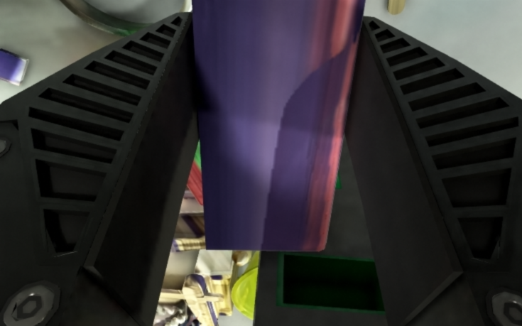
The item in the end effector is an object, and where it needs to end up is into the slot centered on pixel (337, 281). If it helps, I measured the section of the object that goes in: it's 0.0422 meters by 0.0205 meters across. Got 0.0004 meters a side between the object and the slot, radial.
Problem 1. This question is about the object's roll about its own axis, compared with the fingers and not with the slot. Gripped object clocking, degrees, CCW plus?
+3°
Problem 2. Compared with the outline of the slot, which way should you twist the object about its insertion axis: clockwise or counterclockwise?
Twist it clockwise.
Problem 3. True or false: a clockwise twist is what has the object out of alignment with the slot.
False
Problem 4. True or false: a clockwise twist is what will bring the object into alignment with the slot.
True
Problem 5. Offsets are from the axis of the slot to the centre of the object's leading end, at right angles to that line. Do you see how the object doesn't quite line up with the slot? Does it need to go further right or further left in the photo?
It needs to go further right.
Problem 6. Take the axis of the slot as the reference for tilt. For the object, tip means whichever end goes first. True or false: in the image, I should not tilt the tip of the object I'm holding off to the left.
False
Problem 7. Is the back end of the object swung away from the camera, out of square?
Yes
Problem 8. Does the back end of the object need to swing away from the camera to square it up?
No
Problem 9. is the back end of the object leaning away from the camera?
yes
